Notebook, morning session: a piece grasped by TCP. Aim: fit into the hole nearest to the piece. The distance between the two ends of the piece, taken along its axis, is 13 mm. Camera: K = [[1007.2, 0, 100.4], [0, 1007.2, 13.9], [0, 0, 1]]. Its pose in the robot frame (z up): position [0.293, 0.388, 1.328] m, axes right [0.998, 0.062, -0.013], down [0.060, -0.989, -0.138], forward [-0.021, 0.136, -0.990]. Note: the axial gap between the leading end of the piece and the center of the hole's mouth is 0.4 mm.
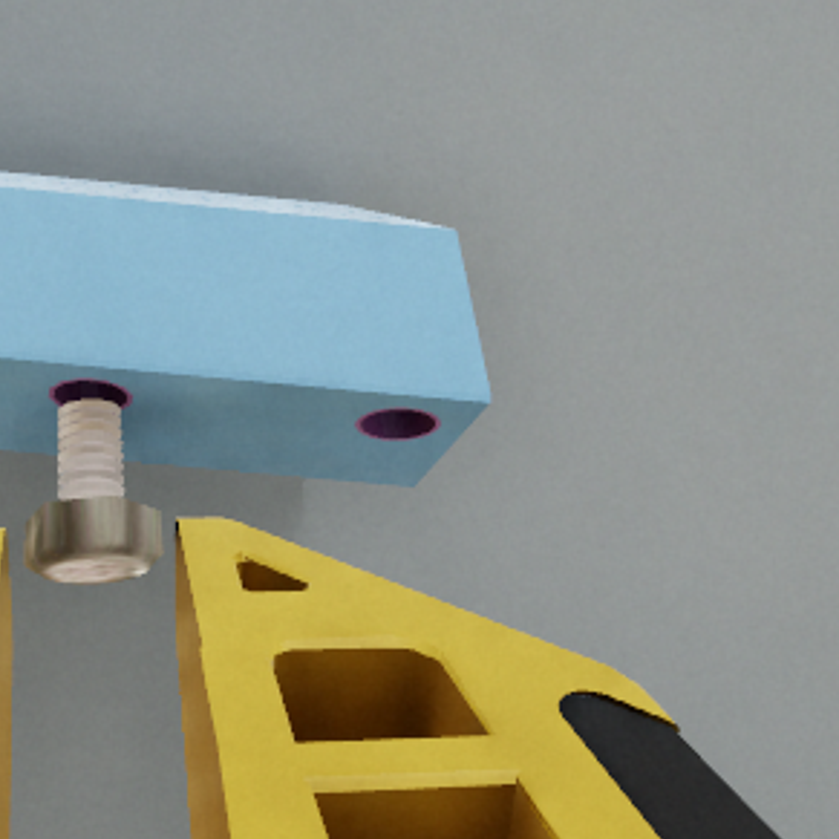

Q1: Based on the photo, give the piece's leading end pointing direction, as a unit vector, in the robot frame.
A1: [-0.09, 0.81, -0.57]
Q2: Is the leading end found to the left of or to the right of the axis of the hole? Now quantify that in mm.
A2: 0.0 mm
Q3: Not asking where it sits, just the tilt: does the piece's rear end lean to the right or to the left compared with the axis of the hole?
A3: right
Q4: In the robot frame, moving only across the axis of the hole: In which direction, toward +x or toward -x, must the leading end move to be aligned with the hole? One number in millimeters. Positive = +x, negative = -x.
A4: +0.1
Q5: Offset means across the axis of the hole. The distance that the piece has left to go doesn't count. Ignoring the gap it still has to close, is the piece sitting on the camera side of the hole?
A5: No
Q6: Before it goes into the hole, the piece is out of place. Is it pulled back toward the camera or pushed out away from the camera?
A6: Pushed out
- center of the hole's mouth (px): (90, 396)
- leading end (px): (89, 412)
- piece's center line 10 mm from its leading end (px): (92, 529)
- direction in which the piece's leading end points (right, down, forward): [-0.03, -0.73, 0.68]
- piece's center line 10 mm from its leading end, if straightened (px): (81, 529)
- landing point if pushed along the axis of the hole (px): (89, 407)
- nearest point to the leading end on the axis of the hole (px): (90, 401)
